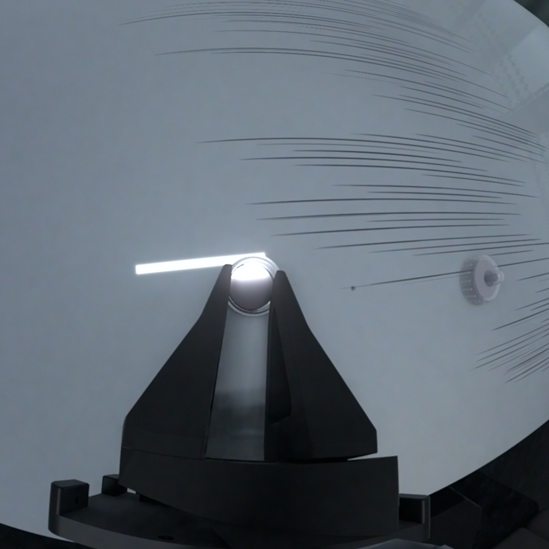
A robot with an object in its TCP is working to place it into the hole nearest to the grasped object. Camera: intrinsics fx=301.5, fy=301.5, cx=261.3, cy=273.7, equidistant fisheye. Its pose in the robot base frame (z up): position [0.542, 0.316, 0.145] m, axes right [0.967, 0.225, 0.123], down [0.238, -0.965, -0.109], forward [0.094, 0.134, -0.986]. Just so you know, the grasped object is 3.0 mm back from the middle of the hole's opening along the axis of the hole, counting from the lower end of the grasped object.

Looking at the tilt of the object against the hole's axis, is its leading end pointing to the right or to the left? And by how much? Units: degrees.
Hard to tell from this view: somewhere between 11° left and 23° right. I'd look again from closer, or from another side.
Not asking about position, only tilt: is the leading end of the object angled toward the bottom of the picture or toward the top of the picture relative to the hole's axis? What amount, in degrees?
Unclear from this view: probably between 17° up and 16° down. A closer look or another angle would help.
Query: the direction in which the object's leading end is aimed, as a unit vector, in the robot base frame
[0.00, -0.02, -1.00]
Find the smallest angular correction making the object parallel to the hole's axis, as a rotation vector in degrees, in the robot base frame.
[1, 0, 0]
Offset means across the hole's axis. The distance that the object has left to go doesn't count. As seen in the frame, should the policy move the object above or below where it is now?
Above
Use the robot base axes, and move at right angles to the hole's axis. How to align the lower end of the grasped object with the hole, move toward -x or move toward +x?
+x
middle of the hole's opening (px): (254, 284)
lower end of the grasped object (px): (250, 287)
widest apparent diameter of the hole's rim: 49 px
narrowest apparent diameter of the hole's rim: 48 px
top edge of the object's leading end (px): (250, 264)
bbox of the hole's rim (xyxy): [229, 259, 278, 308]
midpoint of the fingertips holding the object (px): (252, 275)
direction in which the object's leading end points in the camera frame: [-0.13, 0.12, 0.98]
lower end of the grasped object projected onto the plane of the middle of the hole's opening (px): (250, 287)
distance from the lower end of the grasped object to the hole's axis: 3 mm
